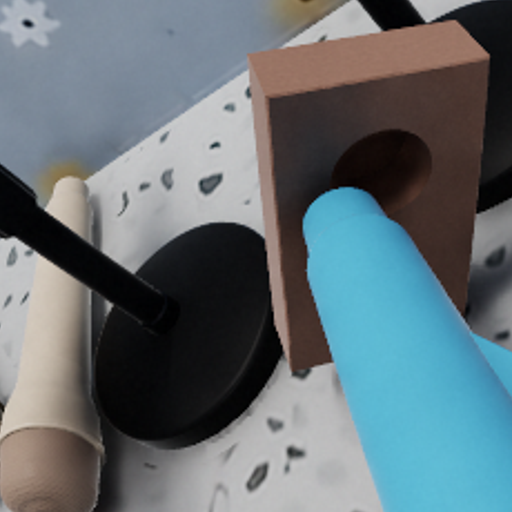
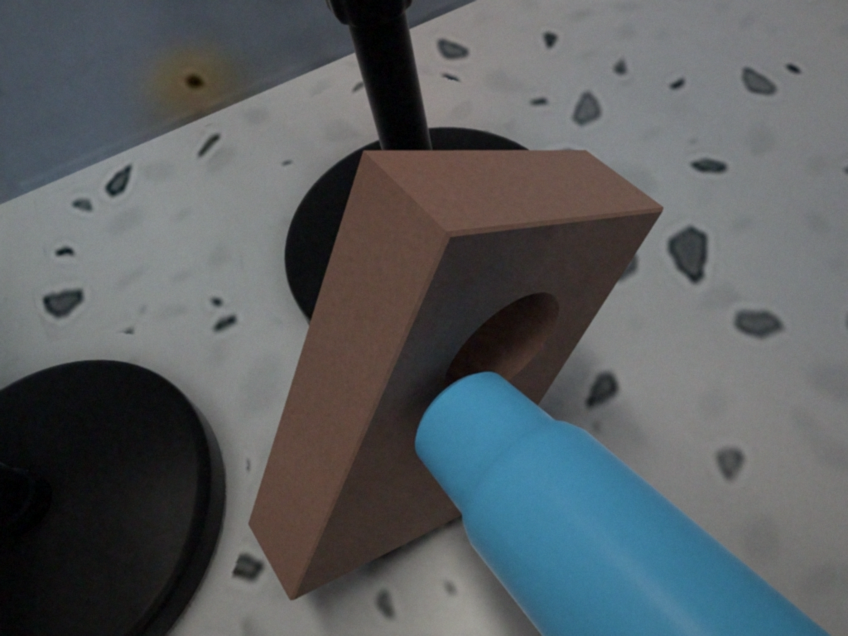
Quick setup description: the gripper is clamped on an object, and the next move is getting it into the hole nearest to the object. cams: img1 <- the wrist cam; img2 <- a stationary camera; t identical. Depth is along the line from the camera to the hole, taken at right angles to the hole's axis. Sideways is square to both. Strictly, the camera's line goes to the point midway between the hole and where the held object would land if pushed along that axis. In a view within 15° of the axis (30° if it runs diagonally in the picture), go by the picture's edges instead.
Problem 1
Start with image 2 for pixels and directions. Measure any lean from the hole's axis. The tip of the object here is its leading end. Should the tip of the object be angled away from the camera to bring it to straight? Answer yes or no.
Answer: no

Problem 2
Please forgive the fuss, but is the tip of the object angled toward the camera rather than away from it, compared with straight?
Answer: No

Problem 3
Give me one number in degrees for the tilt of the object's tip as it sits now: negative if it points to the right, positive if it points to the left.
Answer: +4°

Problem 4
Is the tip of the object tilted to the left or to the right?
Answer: The tip is tilted to the left.
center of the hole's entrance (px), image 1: (382, 175)
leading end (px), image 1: (340, 219)
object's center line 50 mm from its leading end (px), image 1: (392, 328)
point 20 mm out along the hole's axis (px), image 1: (406, 217)
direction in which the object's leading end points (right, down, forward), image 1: [-0.24, -0.35, 0.90]
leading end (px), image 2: (457, 413)
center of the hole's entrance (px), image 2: (502, 350)
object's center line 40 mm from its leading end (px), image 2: (607, 568)
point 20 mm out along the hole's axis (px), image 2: (567, 418)
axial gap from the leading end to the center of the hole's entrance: 6.0 mm
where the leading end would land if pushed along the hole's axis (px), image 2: (439, 392)
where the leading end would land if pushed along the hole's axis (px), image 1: (334, 207)

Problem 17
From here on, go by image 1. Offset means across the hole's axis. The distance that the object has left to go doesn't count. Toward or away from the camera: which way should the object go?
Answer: Toward the camera

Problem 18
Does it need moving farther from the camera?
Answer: No.
